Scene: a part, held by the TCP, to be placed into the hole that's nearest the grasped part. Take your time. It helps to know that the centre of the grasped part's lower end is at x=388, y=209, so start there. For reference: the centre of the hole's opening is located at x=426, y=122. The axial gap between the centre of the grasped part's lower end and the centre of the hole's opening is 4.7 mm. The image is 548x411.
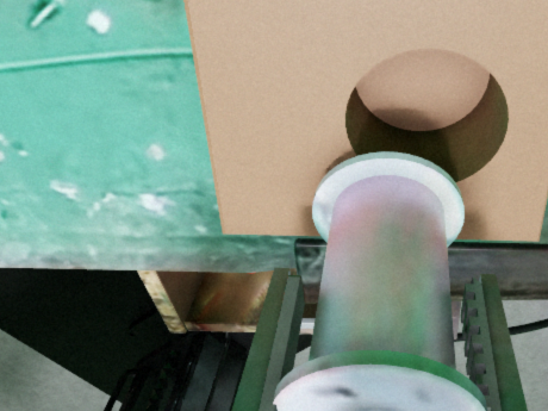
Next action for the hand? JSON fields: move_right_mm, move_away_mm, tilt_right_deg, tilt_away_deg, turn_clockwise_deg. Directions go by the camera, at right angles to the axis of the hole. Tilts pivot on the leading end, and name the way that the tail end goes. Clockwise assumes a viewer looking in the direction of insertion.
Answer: {"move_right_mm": 11.2, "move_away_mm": -25.1, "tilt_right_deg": 1, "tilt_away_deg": -5, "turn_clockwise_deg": 0}
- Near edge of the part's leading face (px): x=384, y=151
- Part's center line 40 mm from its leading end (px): x=384, y=351
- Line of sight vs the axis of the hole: 32 degrees
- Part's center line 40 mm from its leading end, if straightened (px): x=385, y=341
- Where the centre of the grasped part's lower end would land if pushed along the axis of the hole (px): x=388, y=198
